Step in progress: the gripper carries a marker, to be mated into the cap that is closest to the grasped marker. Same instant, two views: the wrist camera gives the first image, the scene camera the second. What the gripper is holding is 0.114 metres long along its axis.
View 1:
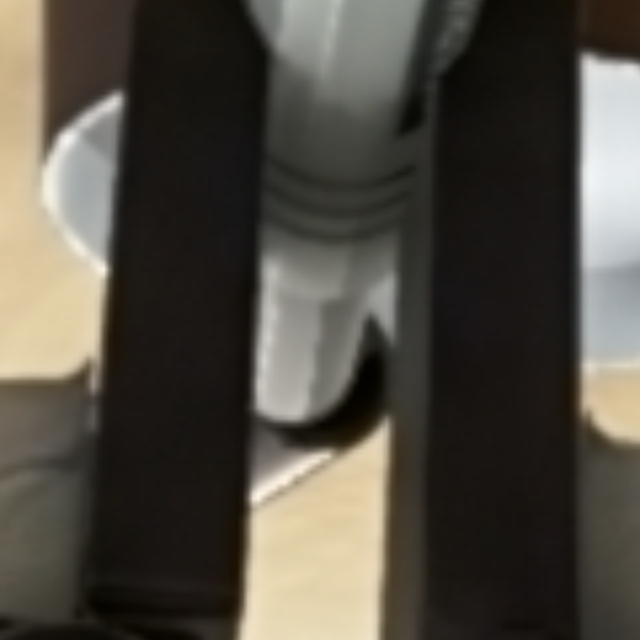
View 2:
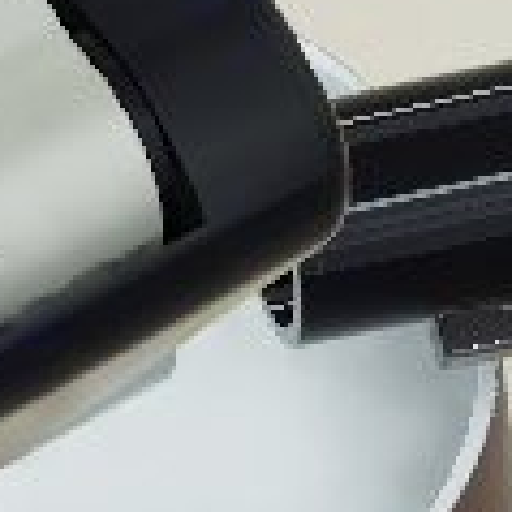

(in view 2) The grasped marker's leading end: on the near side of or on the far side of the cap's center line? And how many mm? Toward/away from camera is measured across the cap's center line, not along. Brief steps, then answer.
View 2: leading end at (127, 305), cap at (266, 234)
View 1: leading end at (288, 360), cap at (321, 363)
Let g be the gap along the axis, d the offset away from view 2's camera, and s the offset downward in view 2
s ≈ 2.1 mm
In view 2 it looks 7.9 mm out along the axis: 0.98 g + 0.21 d = 7.9
In view 1 it looks -1.8 mm out along the axis: 0.48 g + 0.88 d - 0.07 s = -1.8
Solving: g = 9.6 mm, d = -7.1 mm
So: Near side, 7.1 mm
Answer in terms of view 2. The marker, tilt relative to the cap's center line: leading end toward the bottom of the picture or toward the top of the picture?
Up
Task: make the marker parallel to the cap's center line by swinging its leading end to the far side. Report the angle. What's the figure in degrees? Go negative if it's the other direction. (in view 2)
-11
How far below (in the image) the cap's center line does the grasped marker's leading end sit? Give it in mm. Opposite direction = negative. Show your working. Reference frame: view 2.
Leading end at (127, 305), cap at (266, 234)
Gap along the axis ≈ 9.7 mm
Pushed straight in, it lands at (302, 267)
Its miss has a component of 40.3 px toward the bottom of the picture
Scale that way ≈ 18.74 px/mm
Offset = 40.3 / 18.74 = 2.2 mm
So: 2.2
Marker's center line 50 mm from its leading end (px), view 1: (353, 26)
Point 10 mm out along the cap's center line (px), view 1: (374, 325)
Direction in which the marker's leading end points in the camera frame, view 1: [-0.01, 0.55, 0.84]
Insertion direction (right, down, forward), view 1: [-0.32, 0.47, 0.82]
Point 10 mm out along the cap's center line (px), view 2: (87, 273)
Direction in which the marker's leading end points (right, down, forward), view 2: [0.83, -0.43, 0.35]
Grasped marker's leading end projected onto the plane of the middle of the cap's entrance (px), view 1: (238, 396)
